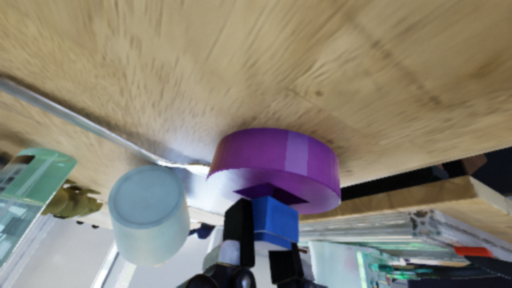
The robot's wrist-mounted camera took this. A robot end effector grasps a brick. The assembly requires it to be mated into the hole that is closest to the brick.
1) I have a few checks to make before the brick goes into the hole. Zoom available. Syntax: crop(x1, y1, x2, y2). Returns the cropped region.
crop(180, 138, 330, 288)
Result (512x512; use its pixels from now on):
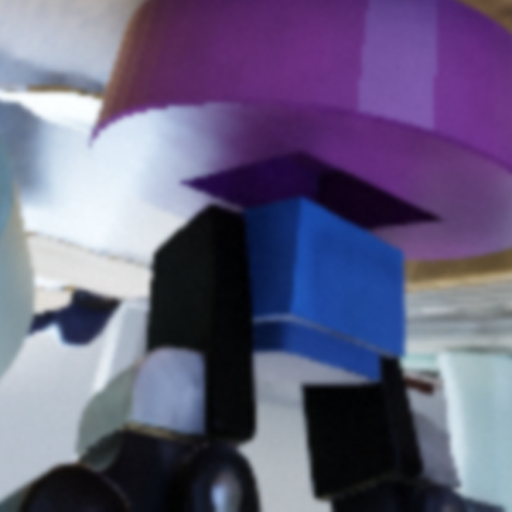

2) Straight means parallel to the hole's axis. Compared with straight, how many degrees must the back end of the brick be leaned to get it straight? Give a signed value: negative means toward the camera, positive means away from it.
+5°

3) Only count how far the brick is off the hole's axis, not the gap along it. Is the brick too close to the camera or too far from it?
Too far

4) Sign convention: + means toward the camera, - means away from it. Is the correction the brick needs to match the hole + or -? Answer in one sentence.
The correction is +.

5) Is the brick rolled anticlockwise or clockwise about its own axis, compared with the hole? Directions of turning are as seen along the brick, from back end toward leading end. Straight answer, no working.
Clockwise

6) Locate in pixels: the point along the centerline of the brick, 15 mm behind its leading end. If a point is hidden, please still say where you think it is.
x=285, y=317

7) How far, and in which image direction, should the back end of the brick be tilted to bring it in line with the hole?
3° to the left

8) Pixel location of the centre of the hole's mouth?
x=307, y=200

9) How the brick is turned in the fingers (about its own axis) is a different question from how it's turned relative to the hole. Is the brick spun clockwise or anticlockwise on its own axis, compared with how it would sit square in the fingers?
Clockwise

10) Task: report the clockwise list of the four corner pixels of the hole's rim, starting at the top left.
x=177, y=182, x=301, y=150, x=446, y=220, x=311, y=235

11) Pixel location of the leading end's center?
x=292, y=237

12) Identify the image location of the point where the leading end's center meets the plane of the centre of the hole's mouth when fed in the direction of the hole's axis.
x=295, y=216
